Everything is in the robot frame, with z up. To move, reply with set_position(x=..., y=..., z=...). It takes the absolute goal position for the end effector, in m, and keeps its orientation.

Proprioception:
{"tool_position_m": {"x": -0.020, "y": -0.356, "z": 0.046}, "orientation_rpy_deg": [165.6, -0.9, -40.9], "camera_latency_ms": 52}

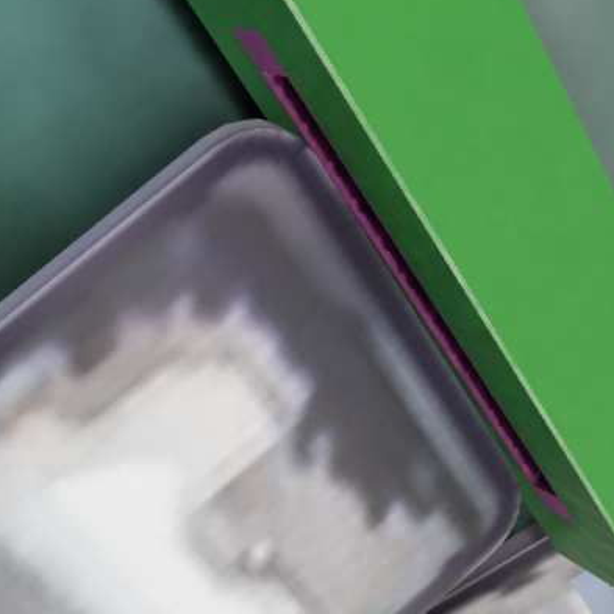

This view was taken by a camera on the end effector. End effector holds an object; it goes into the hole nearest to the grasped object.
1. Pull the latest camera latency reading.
52 ms
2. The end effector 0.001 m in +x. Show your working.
Now at {"x": -0.020, "y": -0.356, "z": 0.046}
Move by {"x": 0.001, "y": 0.000, "z": 0.000}
x: -0.020 + 0.001 = -0.019
y: -0.356 + 0.000 = -0.356
z: 0.046 + 0.000 = 0.046
Answer: set_position(x=-0.019, y=-0.356, z=0.046)
